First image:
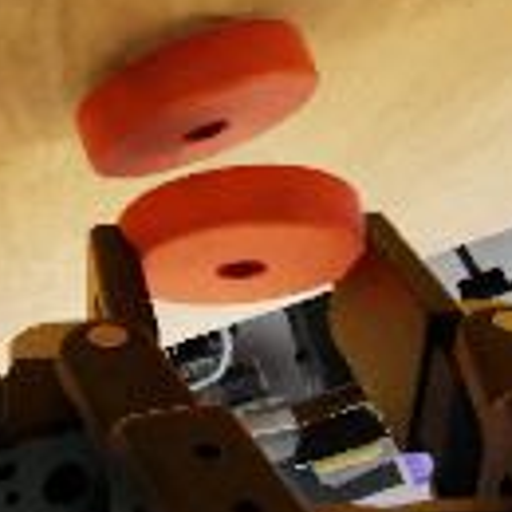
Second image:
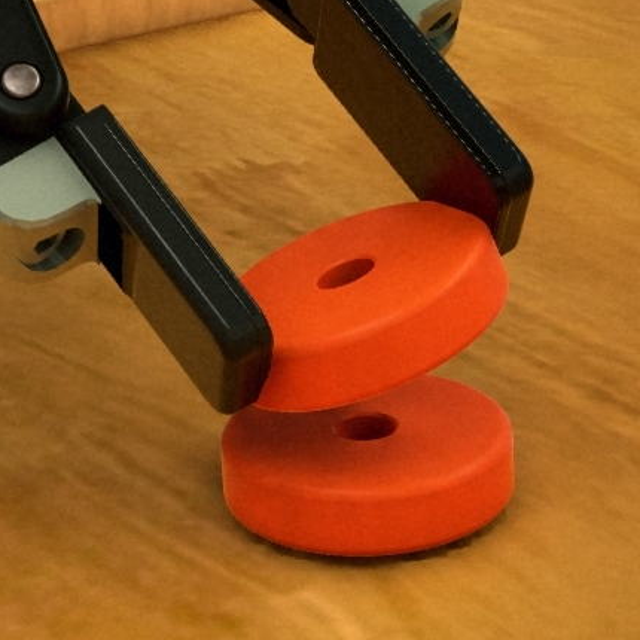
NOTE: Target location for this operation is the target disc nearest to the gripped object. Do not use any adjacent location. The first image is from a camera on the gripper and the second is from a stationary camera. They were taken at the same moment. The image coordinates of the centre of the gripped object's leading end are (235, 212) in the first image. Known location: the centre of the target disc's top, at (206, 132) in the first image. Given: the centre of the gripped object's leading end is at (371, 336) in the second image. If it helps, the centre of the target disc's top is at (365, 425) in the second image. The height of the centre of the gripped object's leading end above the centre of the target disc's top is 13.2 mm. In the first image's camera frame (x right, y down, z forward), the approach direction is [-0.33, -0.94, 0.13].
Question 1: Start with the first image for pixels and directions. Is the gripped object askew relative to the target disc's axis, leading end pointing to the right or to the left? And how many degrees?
Right, 13 degrees

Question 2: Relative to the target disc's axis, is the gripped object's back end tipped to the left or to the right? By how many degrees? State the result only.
Left, 13 degrees

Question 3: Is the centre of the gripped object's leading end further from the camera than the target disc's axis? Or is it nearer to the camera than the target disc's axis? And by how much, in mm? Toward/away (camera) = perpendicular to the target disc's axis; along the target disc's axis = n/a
Further, 2 mm

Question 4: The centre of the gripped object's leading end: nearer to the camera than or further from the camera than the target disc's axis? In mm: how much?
Further, 2 mm

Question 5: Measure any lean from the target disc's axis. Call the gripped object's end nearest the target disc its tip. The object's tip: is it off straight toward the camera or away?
Away, by 13°.

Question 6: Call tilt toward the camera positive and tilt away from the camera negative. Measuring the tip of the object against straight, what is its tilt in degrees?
-13°
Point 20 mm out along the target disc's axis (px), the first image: (251, 251)
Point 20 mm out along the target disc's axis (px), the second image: (358, 283)
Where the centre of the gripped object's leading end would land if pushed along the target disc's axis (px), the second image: (376, 430)
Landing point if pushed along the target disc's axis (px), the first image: (206, 135)

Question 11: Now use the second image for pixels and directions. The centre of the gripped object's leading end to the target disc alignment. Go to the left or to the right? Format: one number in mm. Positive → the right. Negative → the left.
-1

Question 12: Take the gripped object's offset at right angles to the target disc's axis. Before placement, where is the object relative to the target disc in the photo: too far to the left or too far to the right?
It's too far to the right.

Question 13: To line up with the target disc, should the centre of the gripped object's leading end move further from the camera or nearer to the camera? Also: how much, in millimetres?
Further, 1 mm

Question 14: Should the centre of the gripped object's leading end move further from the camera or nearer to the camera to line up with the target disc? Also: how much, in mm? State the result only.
Further, 1 mm
